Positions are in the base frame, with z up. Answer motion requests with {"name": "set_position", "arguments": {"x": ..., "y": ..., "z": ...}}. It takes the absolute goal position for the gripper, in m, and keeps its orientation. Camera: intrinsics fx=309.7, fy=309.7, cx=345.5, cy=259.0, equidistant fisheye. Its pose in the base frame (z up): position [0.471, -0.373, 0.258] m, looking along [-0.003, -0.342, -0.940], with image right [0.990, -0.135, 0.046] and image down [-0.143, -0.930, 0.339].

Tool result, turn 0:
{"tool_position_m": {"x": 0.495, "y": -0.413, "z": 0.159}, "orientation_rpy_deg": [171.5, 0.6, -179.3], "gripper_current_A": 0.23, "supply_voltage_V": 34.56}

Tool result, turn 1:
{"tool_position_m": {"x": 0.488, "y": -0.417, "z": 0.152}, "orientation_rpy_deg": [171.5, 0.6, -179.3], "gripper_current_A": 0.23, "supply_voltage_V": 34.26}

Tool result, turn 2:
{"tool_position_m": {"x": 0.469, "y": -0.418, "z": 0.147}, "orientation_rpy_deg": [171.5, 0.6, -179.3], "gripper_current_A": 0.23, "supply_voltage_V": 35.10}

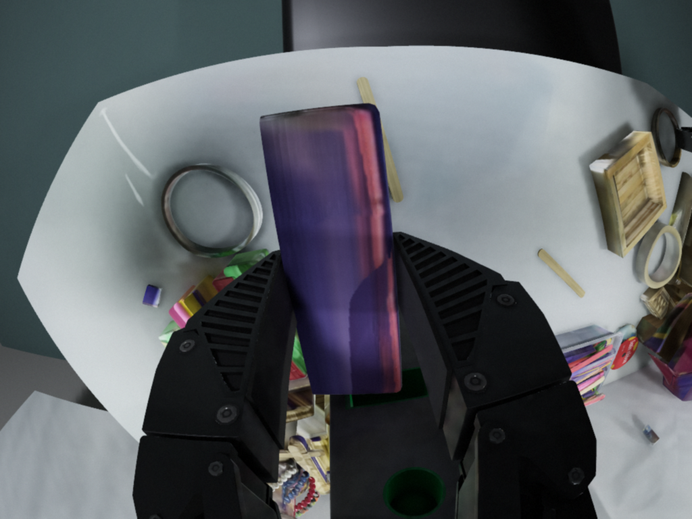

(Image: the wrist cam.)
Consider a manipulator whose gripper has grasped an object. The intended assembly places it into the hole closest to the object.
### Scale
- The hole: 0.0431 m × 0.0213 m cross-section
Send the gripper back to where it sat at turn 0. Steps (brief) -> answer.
Now at {"x": 0.469, "y": -0.418, "z": 0.147}
Move by {"x": 0.026, "y": 0.005, "z": 0.012}
x: 0.469 + 0.026 = 0.495
y: -0.418 + 0.005 = -0.413
z: 0.147 + 0.012 = 0.159
=> {"name": "set_position", "arguments": {"x": 0.495, "y": -0.413, "z": 0.159}}
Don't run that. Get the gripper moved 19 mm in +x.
{"name": "set_position", "arguments": {"x": 0.488, "y": -0.418, "z": 0.147}}
